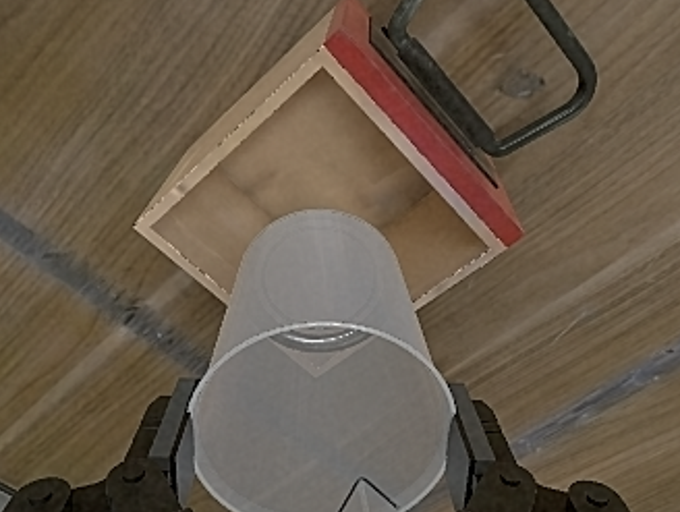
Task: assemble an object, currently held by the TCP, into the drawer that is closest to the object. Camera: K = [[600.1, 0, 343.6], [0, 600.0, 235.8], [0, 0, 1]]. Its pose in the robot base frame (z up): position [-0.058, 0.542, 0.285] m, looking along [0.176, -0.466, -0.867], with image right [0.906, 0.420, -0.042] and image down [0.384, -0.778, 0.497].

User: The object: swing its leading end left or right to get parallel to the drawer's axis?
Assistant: right

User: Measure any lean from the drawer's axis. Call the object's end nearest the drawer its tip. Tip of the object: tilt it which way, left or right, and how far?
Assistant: 4° to the right

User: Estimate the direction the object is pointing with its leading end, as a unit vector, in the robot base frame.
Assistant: [-0.03, -0.13, -0.99]

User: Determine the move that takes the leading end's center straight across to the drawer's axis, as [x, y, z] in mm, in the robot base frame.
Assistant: [-6.7, 13.7, 0.0]

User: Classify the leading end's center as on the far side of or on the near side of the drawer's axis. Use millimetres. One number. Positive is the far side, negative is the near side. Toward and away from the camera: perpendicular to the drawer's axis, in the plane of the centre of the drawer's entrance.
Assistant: 15.1

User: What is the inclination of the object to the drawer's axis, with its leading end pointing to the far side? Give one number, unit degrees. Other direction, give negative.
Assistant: 7

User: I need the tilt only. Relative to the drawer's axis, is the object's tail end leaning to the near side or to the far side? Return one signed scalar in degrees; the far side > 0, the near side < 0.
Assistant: -7
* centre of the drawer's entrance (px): (319, 238)
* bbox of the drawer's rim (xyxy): [148, 65, 491, 368]
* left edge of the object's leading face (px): (248, 270)
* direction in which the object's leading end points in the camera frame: [-0.05, -0.40, 0.91]
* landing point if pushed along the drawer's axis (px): (320, 269)
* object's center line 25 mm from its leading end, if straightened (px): (314, 314)
